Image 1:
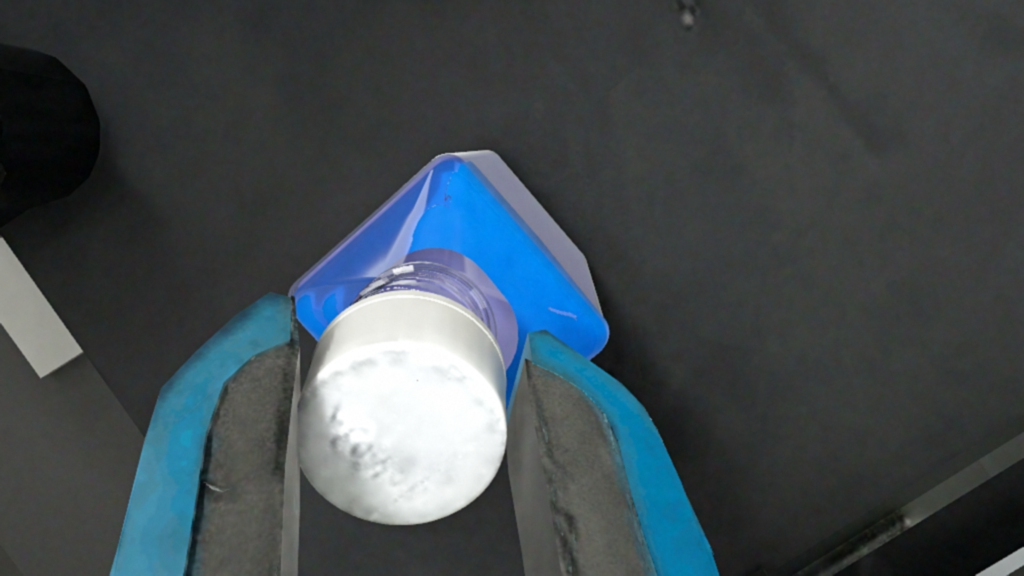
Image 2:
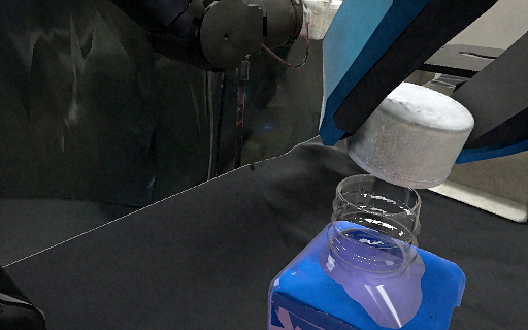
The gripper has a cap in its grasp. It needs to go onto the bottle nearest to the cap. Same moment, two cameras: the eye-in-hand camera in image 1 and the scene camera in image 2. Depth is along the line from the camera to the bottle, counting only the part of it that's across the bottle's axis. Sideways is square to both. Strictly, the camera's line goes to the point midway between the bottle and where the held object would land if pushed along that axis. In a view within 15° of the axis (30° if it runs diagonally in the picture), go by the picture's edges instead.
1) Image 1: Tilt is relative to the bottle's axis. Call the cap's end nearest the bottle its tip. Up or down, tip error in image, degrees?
Up 10.7°
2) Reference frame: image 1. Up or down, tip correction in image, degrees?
Down 10.7°
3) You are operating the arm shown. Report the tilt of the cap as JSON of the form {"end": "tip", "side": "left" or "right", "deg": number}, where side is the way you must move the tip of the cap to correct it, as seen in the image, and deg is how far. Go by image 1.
{"end": "tip", "side": "right", "deg": 6.1}
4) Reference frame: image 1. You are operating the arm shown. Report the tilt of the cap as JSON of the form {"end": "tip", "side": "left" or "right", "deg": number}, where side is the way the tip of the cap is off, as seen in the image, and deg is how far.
{"end": "tip", "side": "left", "deg": 6.1}
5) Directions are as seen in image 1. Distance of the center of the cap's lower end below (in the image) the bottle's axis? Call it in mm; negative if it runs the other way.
+0.4
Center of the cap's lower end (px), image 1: (409, 379)
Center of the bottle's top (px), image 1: (404, 355)
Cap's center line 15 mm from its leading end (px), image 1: (403, 416)
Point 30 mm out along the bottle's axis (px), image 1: (374, 397)
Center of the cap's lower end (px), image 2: (394, 155)
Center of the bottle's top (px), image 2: (377, 192)
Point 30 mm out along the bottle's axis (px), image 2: (390, 124)
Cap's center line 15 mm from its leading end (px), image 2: (409, 122)
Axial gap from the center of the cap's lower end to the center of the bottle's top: 16.8 mm
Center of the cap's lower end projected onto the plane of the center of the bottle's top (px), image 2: (387, 191)
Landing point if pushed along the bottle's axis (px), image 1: (422, 357)
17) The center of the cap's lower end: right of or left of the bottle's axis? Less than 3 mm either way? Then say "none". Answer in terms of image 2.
Right
